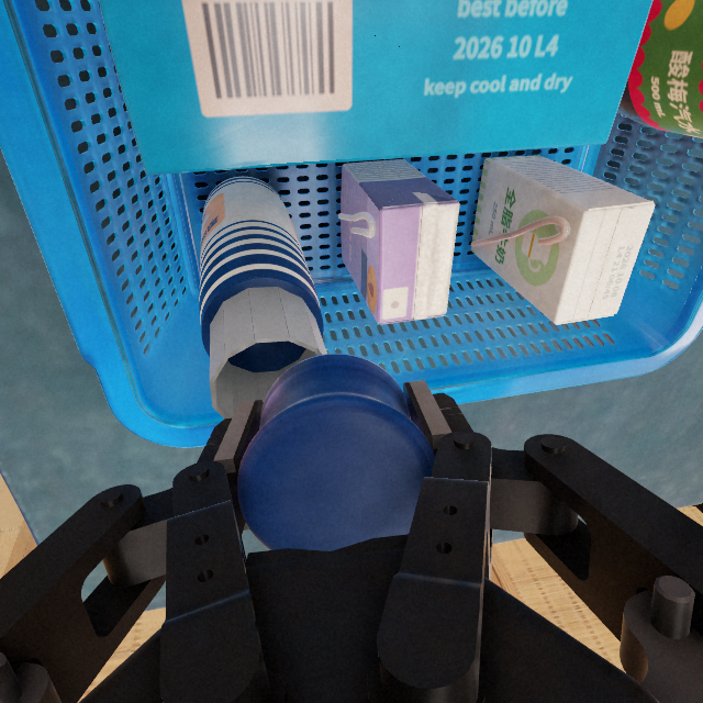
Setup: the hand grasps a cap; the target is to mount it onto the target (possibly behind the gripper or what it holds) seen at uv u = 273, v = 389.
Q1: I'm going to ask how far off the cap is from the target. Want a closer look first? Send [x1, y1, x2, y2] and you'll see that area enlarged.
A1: [90, 220, 500, 630]
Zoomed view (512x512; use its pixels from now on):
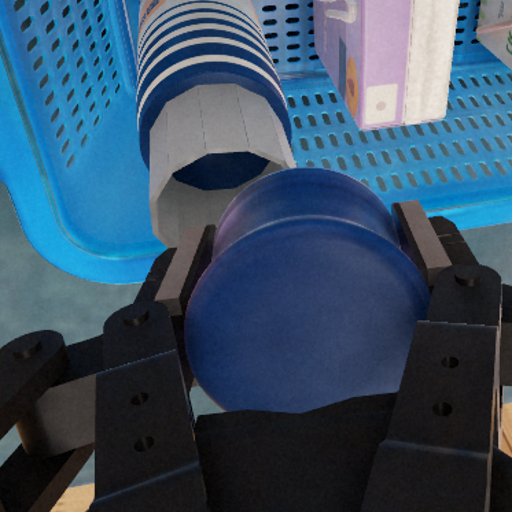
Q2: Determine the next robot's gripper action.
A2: Swing the cap's tail end 7° right and 17° away from the camera, pivoting on its leading end. Shift the cap 16.9 mm left and 7.1 mm towards the camera. Then guide it straight on.
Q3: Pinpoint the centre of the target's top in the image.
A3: (229, 211)
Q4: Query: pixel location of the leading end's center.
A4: (306, 254)
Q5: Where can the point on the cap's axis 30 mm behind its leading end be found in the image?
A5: (310, 321)
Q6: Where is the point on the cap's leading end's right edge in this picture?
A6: (397, 237)
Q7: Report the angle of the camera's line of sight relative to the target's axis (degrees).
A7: 39°
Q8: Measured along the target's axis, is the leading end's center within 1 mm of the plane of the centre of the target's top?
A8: no
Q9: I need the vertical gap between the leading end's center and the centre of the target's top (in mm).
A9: 15.1 mm
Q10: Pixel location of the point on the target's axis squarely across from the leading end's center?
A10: (235, 250)
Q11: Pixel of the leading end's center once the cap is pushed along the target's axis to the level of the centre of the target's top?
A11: (295, 216)
